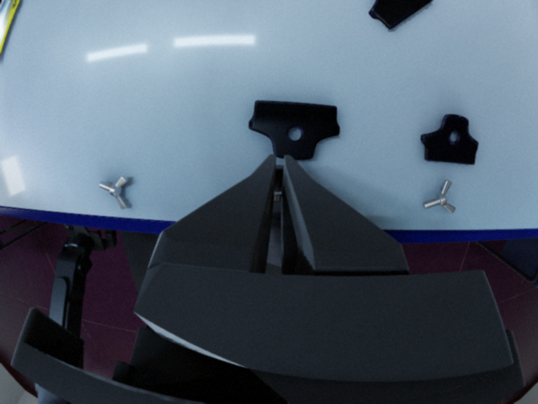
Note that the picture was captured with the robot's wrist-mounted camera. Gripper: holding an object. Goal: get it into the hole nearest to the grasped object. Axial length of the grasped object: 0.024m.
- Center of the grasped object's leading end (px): [276, 210]
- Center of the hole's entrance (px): [288, 216]
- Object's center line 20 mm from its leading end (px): [278, 174]
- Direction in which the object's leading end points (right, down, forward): [-0.04, 0.82, 0.57]
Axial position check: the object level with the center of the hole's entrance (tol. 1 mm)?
Yes
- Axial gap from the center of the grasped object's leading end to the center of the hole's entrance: 0.7 mm
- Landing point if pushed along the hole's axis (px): [276, 211]
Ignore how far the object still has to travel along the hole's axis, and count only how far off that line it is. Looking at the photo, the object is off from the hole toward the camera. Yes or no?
No
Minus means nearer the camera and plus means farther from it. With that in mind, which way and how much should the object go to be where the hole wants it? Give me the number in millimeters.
-3.6 mm
